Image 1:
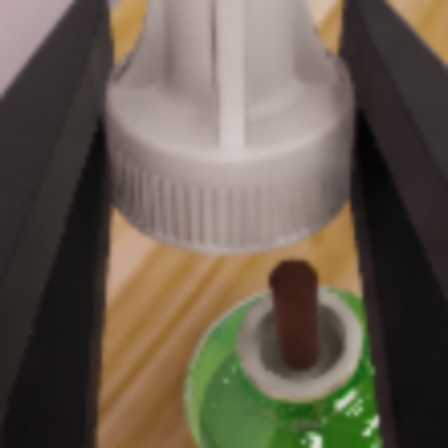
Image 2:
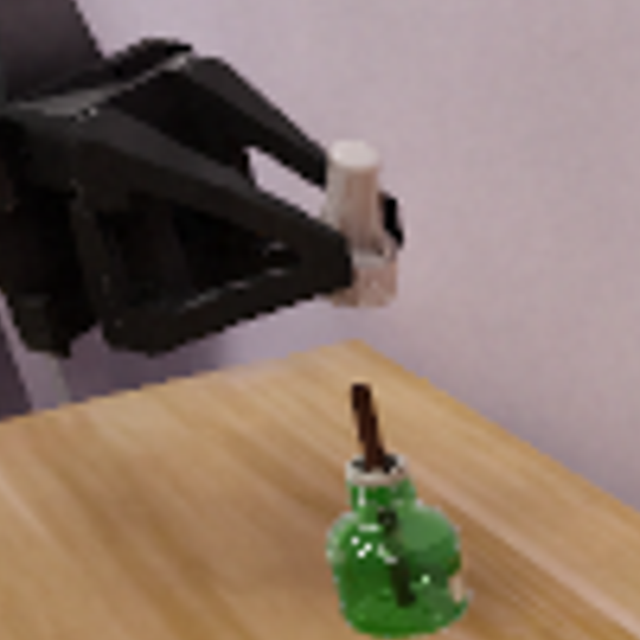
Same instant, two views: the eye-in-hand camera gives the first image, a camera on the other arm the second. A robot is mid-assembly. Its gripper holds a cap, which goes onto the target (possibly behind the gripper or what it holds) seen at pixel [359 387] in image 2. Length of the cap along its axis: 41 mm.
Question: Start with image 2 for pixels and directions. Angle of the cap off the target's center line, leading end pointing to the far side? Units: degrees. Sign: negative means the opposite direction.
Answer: 16
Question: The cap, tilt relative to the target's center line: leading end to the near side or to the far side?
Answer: Far side
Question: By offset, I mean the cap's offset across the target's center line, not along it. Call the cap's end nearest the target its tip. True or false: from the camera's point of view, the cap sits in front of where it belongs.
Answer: False
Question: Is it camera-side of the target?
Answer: No.
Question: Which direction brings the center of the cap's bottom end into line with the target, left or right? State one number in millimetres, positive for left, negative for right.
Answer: 3.9
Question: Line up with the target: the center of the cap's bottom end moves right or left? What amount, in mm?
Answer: Left, 3.9 mm
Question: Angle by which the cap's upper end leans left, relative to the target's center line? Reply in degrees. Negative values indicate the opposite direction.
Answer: -14
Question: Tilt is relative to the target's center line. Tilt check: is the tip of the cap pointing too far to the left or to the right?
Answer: left
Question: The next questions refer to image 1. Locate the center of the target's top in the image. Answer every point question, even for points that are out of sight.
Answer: (293, 278)
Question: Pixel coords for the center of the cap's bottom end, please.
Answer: (230, 175)
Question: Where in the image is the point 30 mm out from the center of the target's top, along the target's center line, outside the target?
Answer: (283, 179)
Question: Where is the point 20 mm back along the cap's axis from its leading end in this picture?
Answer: (228, 35)
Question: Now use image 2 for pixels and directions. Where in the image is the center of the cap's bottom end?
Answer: (349, 281)
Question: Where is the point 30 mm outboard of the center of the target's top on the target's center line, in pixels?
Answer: (338, 291)
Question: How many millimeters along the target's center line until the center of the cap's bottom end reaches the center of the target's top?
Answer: 31.2 mm
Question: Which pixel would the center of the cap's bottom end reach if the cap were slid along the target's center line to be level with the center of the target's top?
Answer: (370, 380)
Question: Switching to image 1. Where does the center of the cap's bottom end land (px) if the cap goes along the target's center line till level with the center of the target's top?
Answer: (250, 280)
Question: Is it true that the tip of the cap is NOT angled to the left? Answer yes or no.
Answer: no
